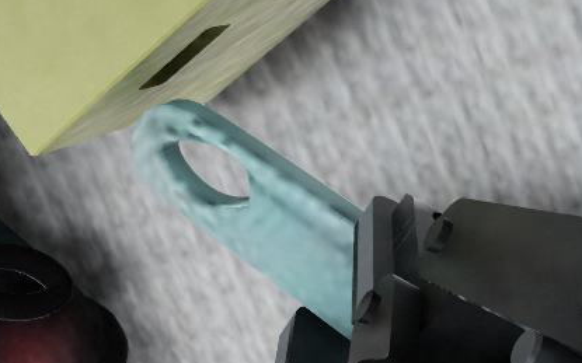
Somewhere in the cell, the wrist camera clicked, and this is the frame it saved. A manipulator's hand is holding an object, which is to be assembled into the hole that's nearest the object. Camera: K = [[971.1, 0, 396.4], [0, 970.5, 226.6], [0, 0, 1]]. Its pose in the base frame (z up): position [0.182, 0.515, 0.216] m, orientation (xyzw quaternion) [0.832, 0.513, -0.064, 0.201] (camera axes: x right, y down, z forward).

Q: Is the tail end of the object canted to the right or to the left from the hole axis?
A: right
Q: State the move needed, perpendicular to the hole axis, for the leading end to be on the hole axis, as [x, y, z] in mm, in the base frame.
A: [-1.9, 14.0, -2.7]
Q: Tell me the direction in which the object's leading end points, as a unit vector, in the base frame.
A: [-0.89, -0.45, 0.08]
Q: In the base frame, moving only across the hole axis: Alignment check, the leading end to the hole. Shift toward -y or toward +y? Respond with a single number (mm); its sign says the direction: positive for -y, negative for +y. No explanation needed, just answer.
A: -14.0
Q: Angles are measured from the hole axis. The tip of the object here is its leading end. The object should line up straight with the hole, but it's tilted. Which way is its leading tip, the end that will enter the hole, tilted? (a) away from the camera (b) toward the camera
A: a
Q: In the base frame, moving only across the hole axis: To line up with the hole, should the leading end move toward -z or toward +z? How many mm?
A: 2.7 mm -z
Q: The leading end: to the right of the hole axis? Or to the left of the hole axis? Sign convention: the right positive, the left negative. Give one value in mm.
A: -13.5
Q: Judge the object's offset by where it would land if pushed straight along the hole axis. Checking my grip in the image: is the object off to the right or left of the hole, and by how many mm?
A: Left, 13.5 mm
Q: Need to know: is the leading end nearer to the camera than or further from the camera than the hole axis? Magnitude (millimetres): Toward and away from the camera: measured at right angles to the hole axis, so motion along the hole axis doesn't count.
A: 4.9 mm further
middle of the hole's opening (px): (184, 57)
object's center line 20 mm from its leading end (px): (226, 179)
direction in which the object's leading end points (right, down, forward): [-0.81, -0.58, 0.02]
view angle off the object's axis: 73.6 deg
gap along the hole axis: 4.8 mm
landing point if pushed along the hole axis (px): (129, 100)
